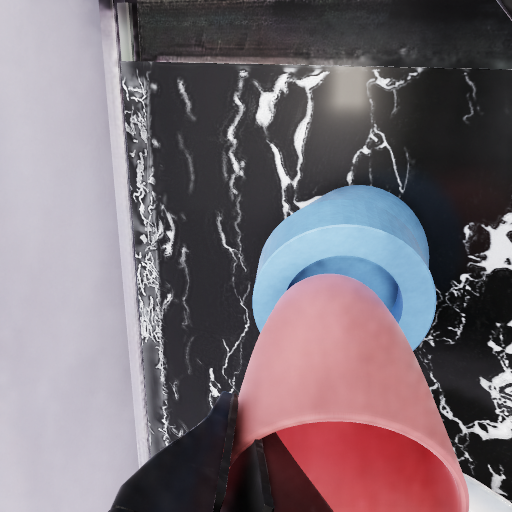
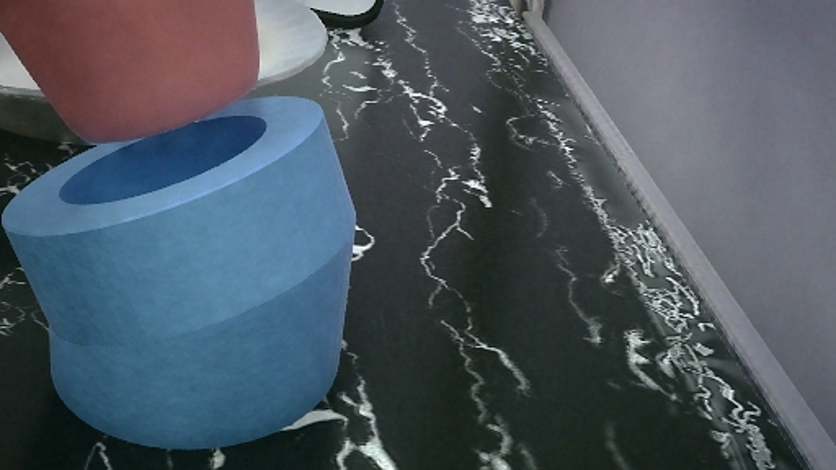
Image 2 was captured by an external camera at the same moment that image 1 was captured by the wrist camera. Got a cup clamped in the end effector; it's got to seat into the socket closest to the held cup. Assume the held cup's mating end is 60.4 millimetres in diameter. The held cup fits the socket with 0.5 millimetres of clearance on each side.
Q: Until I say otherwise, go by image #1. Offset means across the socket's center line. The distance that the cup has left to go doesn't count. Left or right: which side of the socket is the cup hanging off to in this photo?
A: left
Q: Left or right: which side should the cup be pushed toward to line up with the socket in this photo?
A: right
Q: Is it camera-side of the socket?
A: Yes.
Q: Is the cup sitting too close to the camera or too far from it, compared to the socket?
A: Too close
